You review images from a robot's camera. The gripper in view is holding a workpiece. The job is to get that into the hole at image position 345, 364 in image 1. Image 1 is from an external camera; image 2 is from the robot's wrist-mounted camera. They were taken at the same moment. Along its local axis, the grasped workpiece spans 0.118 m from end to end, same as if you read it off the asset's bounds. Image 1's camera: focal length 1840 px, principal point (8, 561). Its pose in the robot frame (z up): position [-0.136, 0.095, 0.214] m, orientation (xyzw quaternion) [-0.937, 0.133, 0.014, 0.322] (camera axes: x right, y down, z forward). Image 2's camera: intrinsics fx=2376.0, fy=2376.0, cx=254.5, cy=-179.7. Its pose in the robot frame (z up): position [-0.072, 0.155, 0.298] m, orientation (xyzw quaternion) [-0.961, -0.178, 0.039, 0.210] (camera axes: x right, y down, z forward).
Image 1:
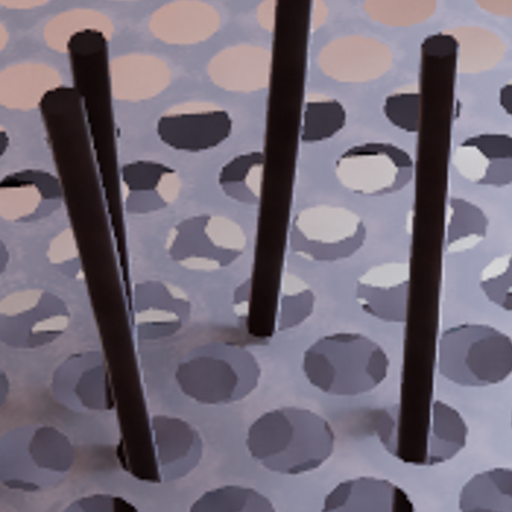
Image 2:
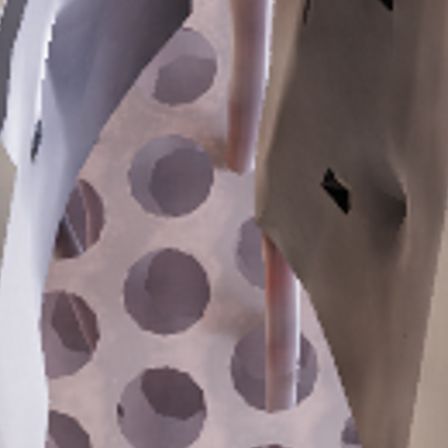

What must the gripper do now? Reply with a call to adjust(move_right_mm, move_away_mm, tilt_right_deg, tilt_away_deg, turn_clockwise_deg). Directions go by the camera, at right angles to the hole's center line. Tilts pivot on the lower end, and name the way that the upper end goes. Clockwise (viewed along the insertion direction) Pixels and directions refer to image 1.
adjust(7.9, -4.0, -2, 3, 0)
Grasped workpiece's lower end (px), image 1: (262, 327)
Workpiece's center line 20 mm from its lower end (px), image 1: (268, 174)
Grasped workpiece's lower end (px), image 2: (241, 159)
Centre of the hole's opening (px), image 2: (276, 249)
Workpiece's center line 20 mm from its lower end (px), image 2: (238, 105)
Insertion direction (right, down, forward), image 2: [0.00, 0.42, 0.91]
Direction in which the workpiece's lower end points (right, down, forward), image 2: [0.01, 0.36, 0.93]
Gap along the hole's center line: 1 mm
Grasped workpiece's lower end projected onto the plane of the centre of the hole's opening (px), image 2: (241, 162)
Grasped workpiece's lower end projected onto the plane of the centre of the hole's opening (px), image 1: (262, 332)
